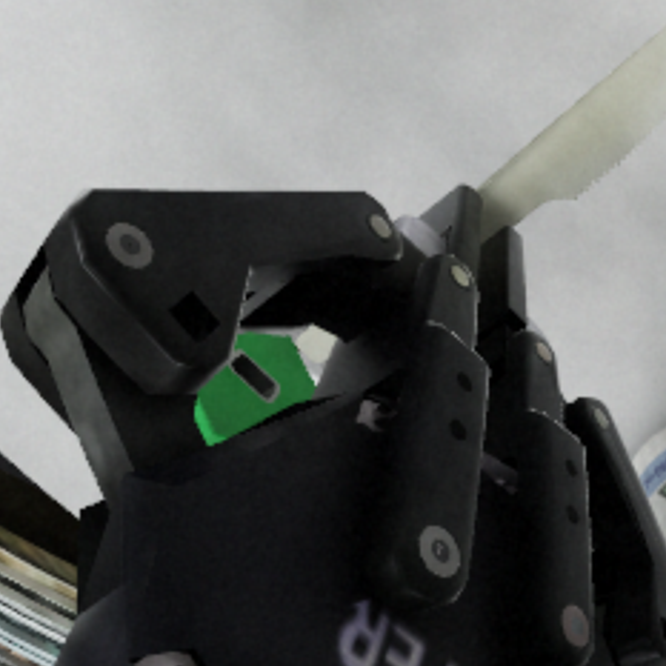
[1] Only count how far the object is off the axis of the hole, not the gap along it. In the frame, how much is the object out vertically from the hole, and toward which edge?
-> 3.9 mm, toward the bottom edge

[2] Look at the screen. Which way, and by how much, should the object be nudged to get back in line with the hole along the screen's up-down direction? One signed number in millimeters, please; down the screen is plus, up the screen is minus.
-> -3.9 mm

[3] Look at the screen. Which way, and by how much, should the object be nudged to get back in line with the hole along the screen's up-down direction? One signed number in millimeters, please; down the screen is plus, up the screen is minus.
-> -3.9 mm

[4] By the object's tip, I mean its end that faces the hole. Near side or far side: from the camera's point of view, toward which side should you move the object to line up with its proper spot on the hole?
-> Near side
